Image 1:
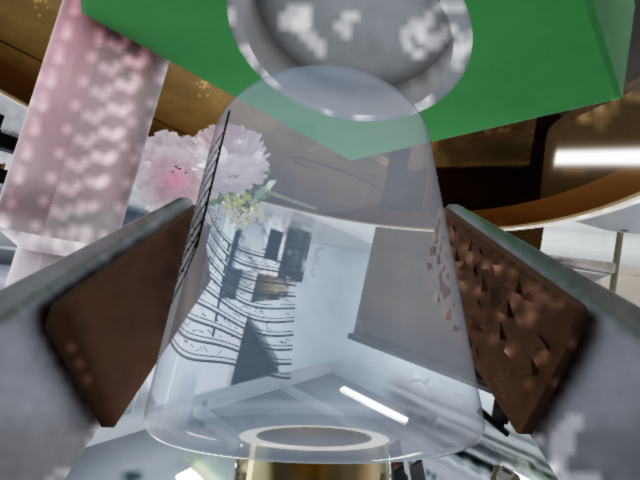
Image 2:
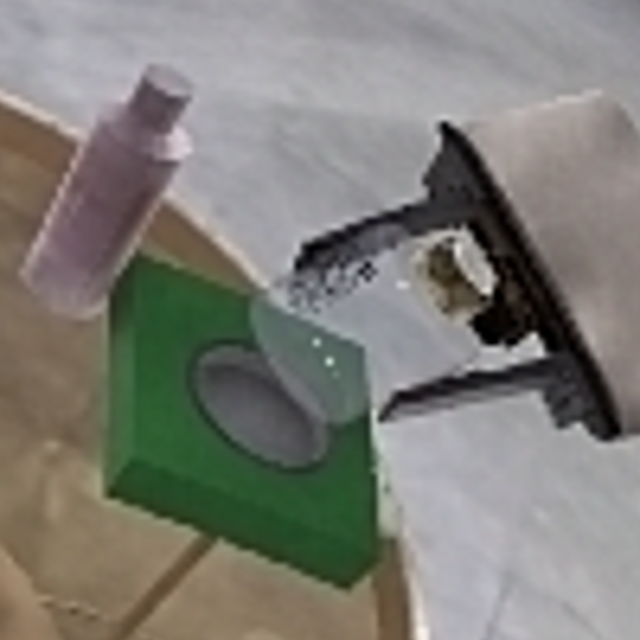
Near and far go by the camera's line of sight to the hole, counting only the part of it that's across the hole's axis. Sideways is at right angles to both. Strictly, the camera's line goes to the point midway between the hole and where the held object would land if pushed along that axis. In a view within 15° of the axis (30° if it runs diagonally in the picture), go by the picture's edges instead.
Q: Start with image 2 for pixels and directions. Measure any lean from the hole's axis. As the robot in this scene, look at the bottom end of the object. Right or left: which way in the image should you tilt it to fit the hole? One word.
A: right
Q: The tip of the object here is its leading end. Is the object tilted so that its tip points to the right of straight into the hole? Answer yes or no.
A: no
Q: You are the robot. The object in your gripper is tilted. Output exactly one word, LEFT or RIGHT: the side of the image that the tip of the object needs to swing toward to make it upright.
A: RIGHT
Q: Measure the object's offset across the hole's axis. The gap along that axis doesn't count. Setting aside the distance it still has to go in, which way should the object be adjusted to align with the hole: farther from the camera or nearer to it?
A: Farther
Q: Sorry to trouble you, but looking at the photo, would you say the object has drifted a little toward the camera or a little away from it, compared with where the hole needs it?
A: toward
